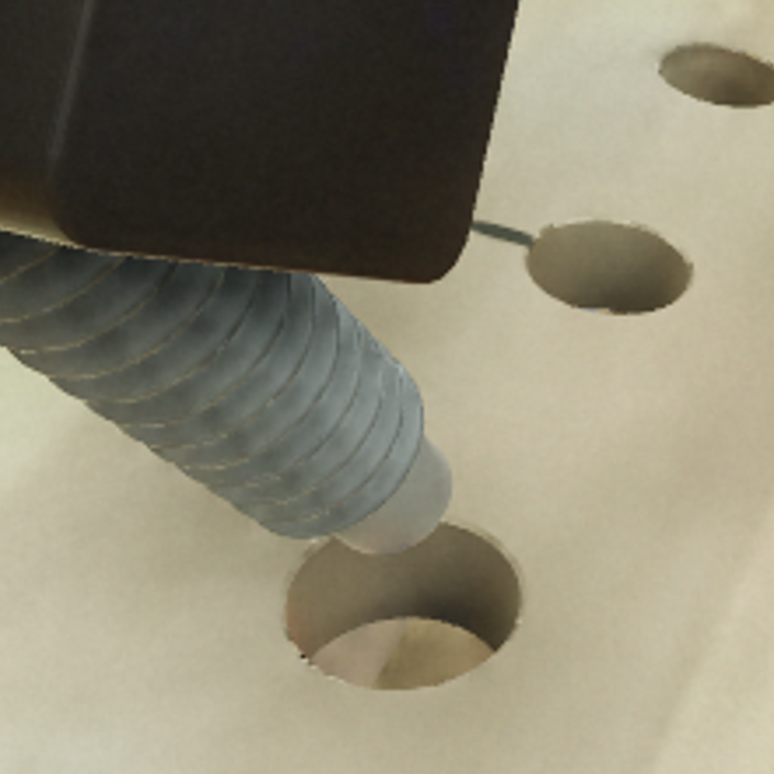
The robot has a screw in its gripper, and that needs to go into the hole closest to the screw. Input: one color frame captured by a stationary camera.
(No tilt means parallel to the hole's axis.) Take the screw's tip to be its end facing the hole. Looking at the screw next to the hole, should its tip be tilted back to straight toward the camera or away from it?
Its tip should be tilted back toward the camera.
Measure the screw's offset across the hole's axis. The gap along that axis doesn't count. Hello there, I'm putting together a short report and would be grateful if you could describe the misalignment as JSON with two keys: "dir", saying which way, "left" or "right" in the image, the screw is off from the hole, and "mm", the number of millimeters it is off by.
{"dir": "left", "mm": 0.8}
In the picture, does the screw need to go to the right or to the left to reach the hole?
It needs to go to the right.
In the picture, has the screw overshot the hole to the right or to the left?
It has overshot to the left.
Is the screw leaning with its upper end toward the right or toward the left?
Its upper end is leaning toward the left.
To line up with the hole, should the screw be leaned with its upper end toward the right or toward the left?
Its upper end should be leaned toward the right.
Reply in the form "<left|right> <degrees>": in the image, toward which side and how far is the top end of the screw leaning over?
left 25
